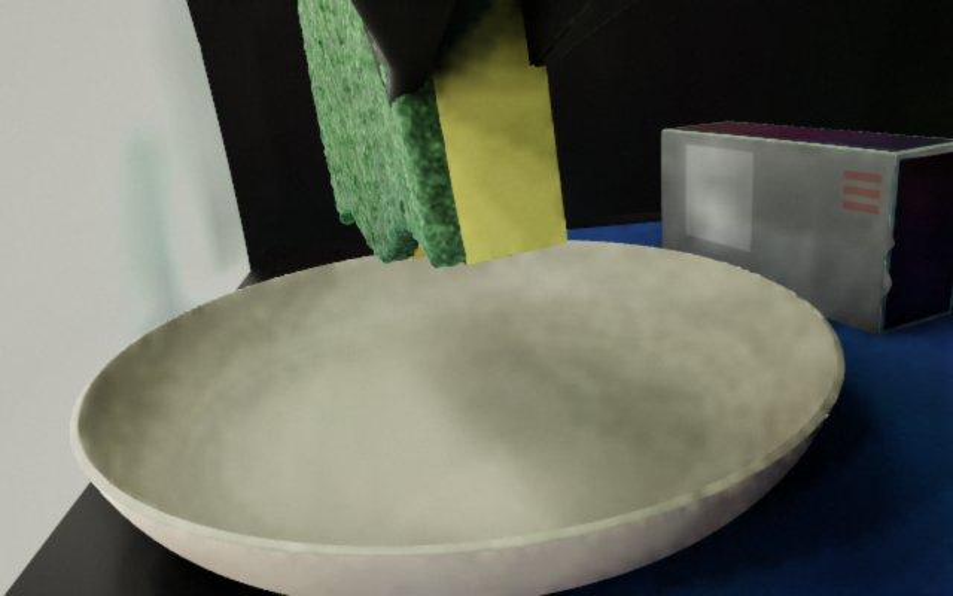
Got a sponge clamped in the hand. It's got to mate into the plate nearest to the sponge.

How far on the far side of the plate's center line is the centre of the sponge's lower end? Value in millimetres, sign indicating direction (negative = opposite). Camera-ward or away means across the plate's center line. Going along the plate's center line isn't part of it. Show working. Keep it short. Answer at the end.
Lower end at (434, 252), plate at (455, 331)
Gap along the axis ≈ 25.9 mm
Pushed straight in, it lands at (443, 345)
Its miss has a component of 12.2 px closer to the camera
Scale that way ≈ 1.31 px/mm
Offset = 12.2 / 1.31 = 9.3 mm
Answer: -9.3
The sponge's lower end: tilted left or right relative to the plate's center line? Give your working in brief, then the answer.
Lower end at (434, 252)
30 mm back along its center line: (412, 137)
If it were straight, that would be at (423, 136)
The difference has a component of 10.8 px left
At about 4.01 px/mm, that's 10.8 / 4.01 = 2.7 mm
Its top leans asin(2.7 / 30) = 5° that way, so its lower end points right
Answer: right
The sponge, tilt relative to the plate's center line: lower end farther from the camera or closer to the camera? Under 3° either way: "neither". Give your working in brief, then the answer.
If it were straight, the sponge would be seen about 75° from end-on
It's seen about 79° from end-on
Its top leans 79 - 75 = 4° farther from the camera, so its lower end points closer to the camera
Answer: closer
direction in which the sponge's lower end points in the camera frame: [0.17, 0.95, 0.25]
